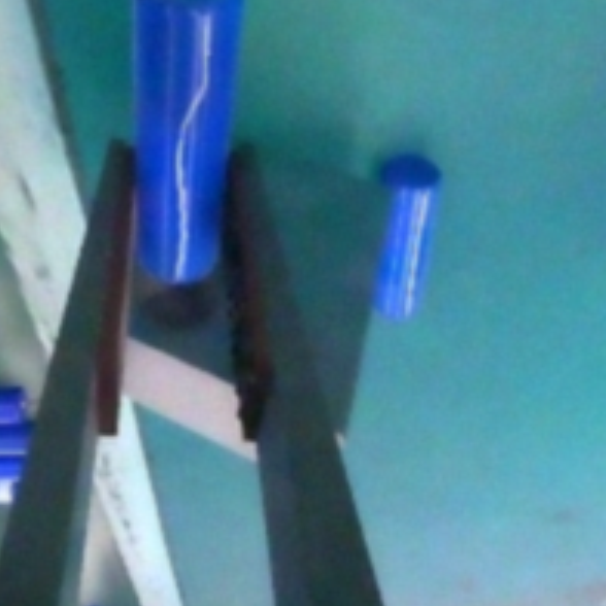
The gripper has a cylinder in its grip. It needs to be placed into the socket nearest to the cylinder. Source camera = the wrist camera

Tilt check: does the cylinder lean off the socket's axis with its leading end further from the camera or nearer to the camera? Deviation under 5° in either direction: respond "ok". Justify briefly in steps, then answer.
If it were straight, the cylinder would be seen about 40° from end-on
It's seen about 40° from end-on
Its rear end leans 40 - 40 = 0°
Final answer: ok
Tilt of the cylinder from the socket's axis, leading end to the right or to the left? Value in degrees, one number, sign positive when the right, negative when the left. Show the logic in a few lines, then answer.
Leading end at (177, 253)
50 mm back along its center line: (184, 69)
If it were straight, that would be at (200, 68)
The difference has a component of 15.9 px to the left
At about 5.6 px/mm, that's 15.9 / 5.6 = 2.8 mm
Its rear end leans asin(2.8 / 50) = 3° that way, so its leading end points to the right
Final answer: 3
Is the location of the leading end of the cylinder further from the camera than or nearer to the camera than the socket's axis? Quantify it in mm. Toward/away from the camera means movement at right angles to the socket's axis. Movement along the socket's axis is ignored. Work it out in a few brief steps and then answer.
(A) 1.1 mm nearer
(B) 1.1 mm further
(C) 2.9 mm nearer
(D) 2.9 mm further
Leading end at (177, 253), socket at (176, 292)
Gap along the axis ≈ 10.2 mm
Pushed straight in, it lands at (173, 281)
Its miss has a component of 10.0 px further from the camera
Scale that way ≈ 3.5 px/mm
Offset = 10.0 / 3.5 = 2.9 mm
Final answer: D
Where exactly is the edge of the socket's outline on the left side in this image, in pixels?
(134, 286)
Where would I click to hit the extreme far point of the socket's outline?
(181, 258)
